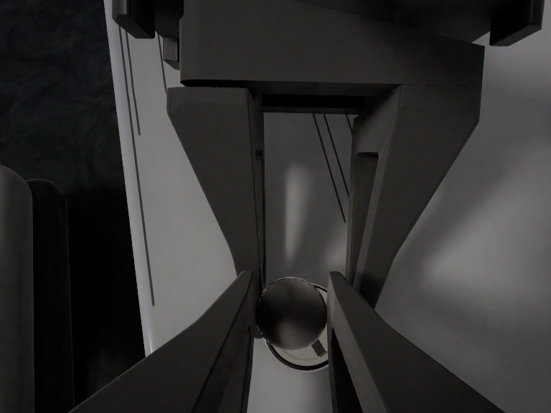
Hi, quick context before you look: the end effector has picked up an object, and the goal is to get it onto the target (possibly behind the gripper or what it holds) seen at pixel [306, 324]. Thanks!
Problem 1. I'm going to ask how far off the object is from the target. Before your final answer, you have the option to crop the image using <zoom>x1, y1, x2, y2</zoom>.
<zoom>170, 183, 400, 413</zoom>
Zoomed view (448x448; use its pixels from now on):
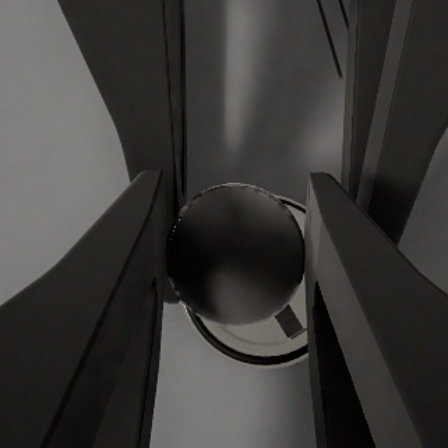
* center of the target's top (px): [264, 275]
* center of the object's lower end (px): [235, 252]
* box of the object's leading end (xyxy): [166, 182, 304, 322]
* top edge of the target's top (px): [262, 199]
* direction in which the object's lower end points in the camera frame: [0.03, 0.07, 1.00]
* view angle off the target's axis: 5°

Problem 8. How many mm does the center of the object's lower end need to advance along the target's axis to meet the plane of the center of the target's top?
Unclear when looking along the axis: about 10 to 25 mm. A look from the side would help.
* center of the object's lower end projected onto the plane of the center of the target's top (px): [232, 263]

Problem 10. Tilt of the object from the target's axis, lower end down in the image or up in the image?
up

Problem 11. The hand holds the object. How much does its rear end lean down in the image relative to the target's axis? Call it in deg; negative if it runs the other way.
+16

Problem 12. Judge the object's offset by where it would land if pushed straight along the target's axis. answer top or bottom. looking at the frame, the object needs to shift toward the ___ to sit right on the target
bottom

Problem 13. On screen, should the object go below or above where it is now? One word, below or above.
below

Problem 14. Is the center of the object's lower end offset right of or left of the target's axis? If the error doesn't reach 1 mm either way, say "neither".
left

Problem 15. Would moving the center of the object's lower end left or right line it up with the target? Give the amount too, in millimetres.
right, 5.4 mm
